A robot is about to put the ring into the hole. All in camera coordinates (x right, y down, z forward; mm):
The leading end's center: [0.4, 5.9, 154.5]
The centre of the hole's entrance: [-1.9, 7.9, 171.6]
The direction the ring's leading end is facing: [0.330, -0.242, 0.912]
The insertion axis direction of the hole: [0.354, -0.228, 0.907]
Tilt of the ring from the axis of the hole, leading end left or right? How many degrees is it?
1° left
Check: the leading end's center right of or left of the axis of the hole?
Right
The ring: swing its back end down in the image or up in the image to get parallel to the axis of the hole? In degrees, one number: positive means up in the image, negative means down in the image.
1
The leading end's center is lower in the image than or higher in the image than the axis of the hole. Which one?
Higher
